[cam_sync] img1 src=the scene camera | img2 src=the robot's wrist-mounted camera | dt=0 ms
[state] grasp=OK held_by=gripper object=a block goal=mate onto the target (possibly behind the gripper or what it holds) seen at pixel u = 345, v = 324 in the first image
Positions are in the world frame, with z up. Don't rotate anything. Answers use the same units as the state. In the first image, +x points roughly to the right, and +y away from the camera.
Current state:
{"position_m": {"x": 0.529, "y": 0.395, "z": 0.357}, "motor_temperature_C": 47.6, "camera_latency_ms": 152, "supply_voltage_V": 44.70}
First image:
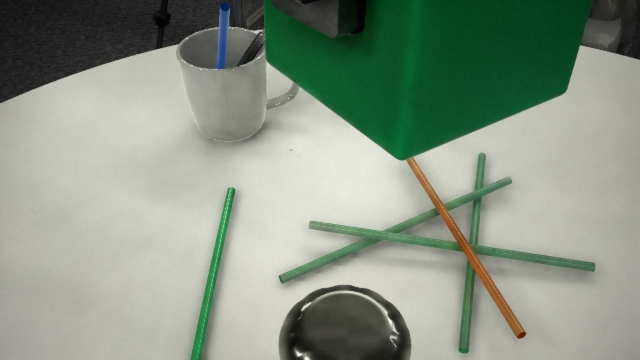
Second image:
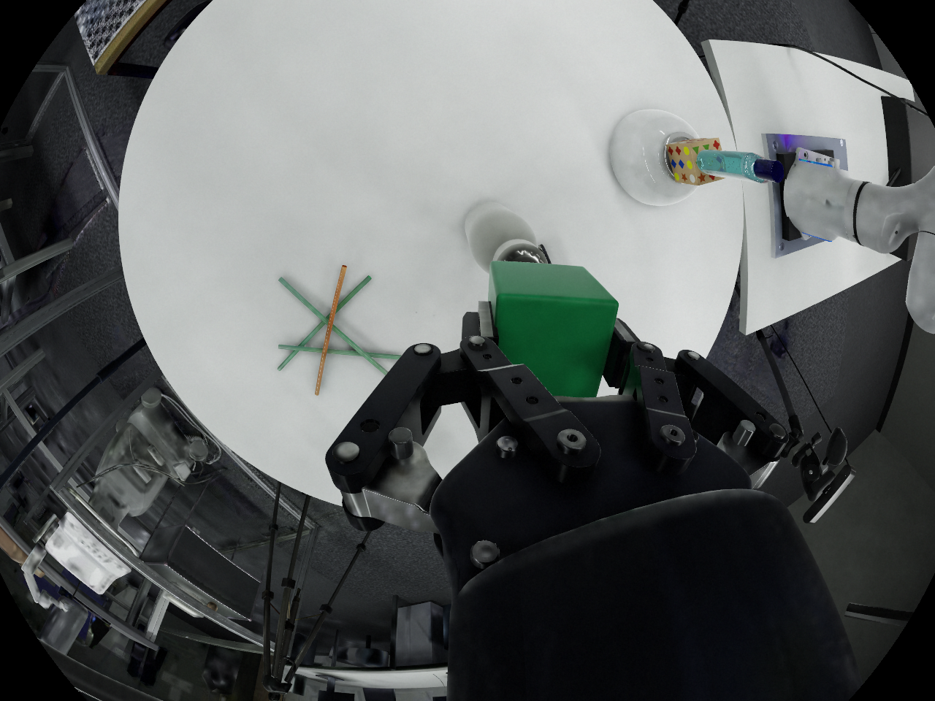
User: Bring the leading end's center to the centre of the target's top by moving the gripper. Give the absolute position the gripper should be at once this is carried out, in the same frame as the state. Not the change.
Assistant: {"x": 0.515, "y": 0.393, "z": 0.270}

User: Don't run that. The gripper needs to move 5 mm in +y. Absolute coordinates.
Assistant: {"x": 0.529, "y": 0.400, "z": 0.357}

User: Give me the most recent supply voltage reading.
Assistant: 44.70 V
